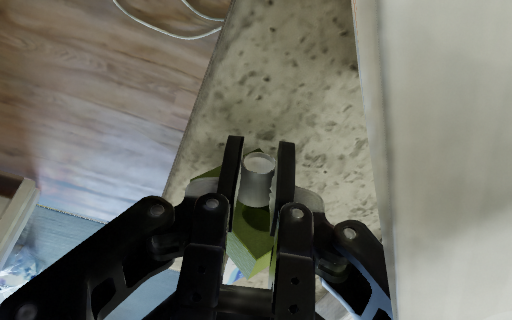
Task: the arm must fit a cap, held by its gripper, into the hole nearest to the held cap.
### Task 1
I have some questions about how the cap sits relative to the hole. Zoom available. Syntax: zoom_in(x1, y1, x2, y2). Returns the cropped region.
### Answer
zoom_in(200, 150, 330, 280)
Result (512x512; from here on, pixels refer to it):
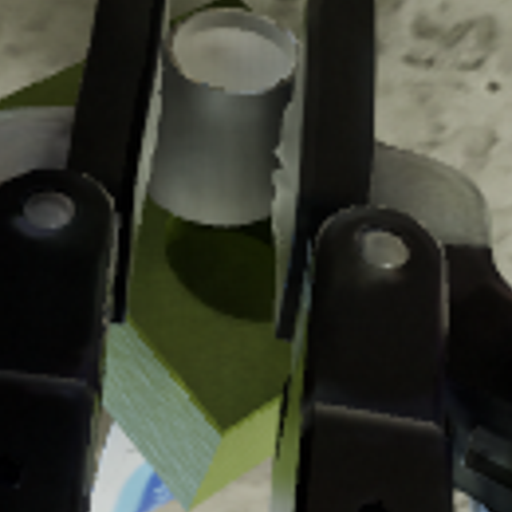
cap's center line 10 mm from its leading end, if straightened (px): [237, 119]
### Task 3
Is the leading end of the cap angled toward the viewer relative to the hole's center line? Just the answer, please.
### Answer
yes
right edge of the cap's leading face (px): [294, 194]
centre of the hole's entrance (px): [248, 248]
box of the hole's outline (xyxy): [164, 179, 332, 321]
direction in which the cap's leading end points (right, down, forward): [-0.10, 0.78, 0.61]
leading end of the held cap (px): [216, 173]
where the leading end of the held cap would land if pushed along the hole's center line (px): [197, 223]
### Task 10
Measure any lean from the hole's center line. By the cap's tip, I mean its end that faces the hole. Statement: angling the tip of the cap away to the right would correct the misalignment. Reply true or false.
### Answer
false
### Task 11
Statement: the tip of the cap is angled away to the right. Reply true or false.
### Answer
true
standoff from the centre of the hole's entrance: 9.9 mm
